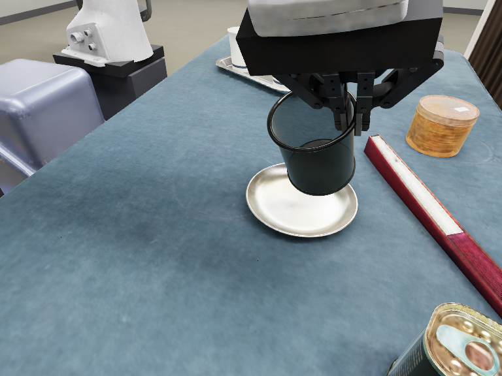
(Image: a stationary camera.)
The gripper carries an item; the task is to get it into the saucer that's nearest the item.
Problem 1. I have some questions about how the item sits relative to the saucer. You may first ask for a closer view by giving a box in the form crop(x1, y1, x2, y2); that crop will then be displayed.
crop(200, 60, 460, 320)
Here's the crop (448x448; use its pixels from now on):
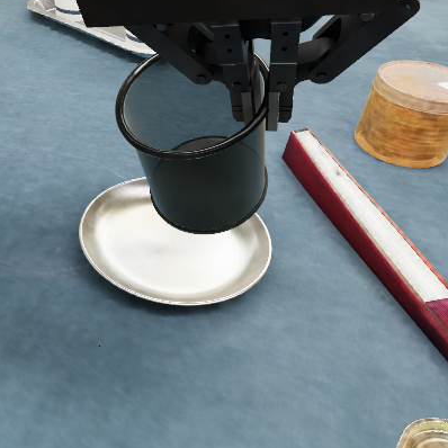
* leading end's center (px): x=207, y=184

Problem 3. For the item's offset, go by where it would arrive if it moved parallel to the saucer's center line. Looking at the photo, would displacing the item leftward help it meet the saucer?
Yes

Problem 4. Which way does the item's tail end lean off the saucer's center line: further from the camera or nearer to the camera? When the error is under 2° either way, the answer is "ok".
nearer
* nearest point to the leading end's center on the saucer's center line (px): x=178, y=201

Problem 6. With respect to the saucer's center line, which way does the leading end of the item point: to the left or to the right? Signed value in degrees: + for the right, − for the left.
+13

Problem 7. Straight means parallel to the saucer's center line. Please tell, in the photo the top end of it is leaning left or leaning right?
left
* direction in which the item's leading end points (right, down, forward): [0.30, 0.50, 0.81]
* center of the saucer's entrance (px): x=173, y=231
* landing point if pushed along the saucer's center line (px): x=201, y=214

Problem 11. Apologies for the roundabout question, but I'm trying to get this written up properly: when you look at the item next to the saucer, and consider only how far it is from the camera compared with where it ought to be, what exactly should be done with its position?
Move it closer to the camera

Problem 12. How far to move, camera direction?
25.7 mm toward the camera.
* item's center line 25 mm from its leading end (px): x=203, y=164
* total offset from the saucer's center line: 31.2 mm
